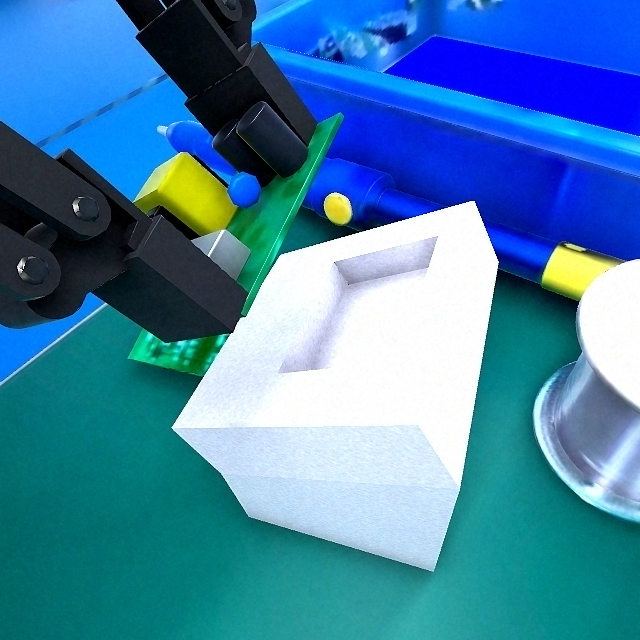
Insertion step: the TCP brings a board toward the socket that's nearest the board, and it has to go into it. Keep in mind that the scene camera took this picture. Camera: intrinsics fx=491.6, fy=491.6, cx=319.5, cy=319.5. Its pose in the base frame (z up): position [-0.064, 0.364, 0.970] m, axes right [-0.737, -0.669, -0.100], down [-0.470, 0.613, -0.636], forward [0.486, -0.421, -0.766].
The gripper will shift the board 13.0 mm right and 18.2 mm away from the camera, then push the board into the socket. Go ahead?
No. Tilt the board's rear end 13° right and 4° away from the camera, pivoting on its leading end. Twist it 11° counterclockwise, as seen from its rear end. Then make that move, and slide it straight in.

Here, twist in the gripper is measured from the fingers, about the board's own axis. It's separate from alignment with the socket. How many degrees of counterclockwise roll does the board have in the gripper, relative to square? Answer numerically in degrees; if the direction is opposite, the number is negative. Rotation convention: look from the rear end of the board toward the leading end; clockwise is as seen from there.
-9

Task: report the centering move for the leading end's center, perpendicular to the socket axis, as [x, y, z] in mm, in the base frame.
[9.9, -19.9, -2.3]

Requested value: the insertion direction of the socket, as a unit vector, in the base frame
[-0.44, -0.11, -0.89]

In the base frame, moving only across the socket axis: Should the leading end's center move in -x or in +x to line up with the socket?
+x

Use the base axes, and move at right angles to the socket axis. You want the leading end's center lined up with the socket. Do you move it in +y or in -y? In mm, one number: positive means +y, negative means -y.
-19.9
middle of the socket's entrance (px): [360, 302]
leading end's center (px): [245, 225]
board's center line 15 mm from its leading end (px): [188, 176]
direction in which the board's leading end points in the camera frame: [0.64, 0.53, 0.55]
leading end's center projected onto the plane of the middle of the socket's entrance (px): [340, 360]
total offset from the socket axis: 22.4 mm
